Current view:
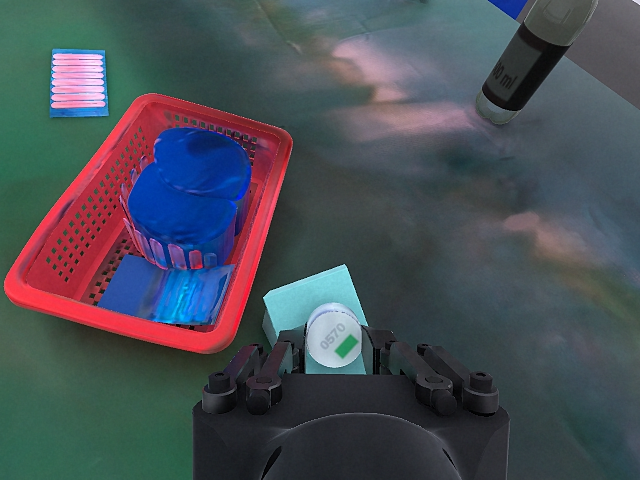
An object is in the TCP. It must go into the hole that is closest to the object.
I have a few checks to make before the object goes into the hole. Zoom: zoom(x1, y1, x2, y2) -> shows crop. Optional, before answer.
zoom(270, 260, 400, 390)
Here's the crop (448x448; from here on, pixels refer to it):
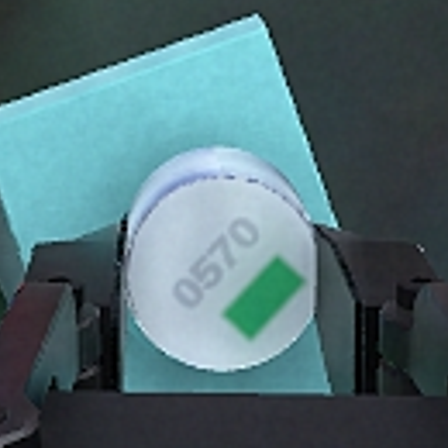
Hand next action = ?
Move the object 3 mm left and 8 mm down in the image. Then push it straight in.
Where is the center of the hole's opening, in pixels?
(201, 270)
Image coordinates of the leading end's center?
(216, 238)
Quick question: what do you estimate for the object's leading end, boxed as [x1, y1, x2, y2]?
[124, 145, 309, 330]
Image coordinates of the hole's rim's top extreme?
(201, 175)
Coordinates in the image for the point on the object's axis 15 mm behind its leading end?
(220, 261)
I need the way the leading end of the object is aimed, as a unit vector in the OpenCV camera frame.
[0.00, -0.02, 1.00]
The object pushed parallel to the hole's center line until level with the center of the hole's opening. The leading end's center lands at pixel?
(215, 223)
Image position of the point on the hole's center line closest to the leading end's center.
(202, 286)
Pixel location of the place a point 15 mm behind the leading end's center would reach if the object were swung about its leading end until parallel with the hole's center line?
(218, 260)
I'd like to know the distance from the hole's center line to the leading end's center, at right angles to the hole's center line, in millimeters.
9
